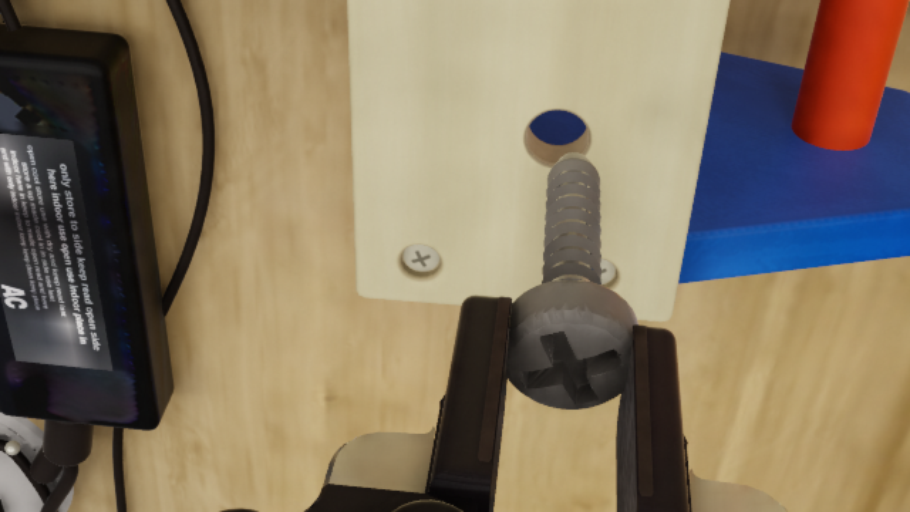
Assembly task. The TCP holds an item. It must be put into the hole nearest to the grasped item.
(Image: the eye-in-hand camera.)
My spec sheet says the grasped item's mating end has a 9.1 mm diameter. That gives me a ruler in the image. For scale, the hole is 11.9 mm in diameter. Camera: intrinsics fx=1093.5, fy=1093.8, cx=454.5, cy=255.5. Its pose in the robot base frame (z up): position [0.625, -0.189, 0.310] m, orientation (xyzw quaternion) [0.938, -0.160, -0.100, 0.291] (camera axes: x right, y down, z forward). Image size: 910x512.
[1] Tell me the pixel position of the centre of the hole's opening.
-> (557, 139)
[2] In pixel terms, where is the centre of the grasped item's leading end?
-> (573, 165)
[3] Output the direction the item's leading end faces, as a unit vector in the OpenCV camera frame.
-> [0.09, -0.64, 0.77]
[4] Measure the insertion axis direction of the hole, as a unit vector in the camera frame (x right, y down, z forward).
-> [0.10, -0.58, 0.81]
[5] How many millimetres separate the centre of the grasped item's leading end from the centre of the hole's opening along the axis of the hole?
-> 20.9 mm
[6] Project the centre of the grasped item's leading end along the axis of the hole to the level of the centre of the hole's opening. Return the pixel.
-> (574, 109)
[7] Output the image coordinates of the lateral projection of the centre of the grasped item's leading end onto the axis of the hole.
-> (555, 196)
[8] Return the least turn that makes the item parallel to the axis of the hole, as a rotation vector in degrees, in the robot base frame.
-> [-4, 1, 0]
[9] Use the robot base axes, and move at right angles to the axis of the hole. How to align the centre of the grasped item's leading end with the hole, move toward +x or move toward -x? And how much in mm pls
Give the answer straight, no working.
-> 5.1 mm -x
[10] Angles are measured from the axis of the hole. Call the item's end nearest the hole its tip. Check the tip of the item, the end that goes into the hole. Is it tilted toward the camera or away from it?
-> Toward the camera
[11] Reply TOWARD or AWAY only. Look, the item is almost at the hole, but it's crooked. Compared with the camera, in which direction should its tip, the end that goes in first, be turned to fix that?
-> AWAY
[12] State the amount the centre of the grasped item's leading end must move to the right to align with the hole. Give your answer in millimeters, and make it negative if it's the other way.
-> -3.2
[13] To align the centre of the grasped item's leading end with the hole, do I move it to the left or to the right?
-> Left
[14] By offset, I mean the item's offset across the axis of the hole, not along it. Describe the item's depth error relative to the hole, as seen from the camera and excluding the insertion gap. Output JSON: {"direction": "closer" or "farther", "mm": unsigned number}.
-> {"direction": "closer", "mm": 6.5}
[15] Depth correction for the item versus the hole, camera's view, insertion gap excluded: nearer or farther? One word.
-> farther
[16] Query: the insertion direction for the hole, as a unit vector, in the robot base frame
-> [0.00, 0.00, -1.00]
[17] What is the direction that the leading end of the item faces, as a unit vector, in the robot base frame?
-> [0.03, 0.07, -1.00]
